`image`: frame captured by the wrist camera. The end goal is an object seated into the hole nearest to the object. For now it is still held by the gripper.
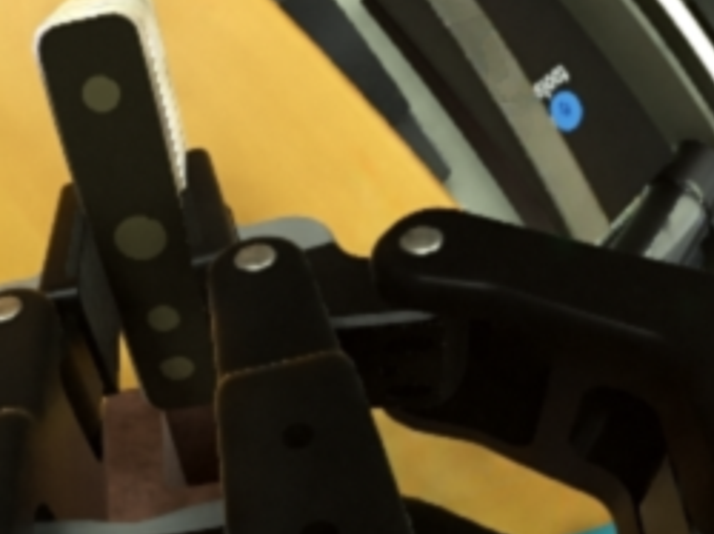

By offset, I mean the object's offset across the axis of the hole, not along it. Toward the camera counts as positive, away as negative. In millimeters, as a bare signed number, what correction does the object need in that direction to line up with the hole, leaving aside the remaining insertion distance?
8.4
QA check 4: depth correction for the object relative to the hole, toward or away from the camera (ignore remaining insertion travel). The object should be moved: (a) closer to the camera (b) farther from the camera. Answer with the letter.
a
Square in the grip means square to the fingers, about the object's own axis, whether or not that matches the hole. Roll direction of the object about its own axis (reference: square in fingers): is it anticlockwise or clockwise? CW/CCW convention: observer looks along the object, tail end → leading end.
clockwise
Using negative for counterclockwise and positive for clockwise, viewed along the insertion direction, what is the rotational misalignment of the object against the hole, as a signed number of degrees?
+4°
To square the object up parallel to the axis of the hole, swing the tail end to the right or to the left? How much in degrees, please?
1° right
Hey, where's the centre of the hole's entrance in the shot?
(204, 438)
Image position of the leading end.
(190, 369)
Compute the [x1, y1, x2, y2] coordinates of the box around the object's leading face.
[153, 328, 227, 415]
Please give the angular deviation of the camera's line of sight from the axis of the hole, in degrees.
40
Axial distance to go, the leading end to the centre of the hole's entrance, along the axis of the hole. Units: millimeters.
14.4 mm
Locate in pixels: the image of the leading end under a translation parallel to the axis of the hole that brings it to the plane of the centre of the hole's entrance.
(201, 411)
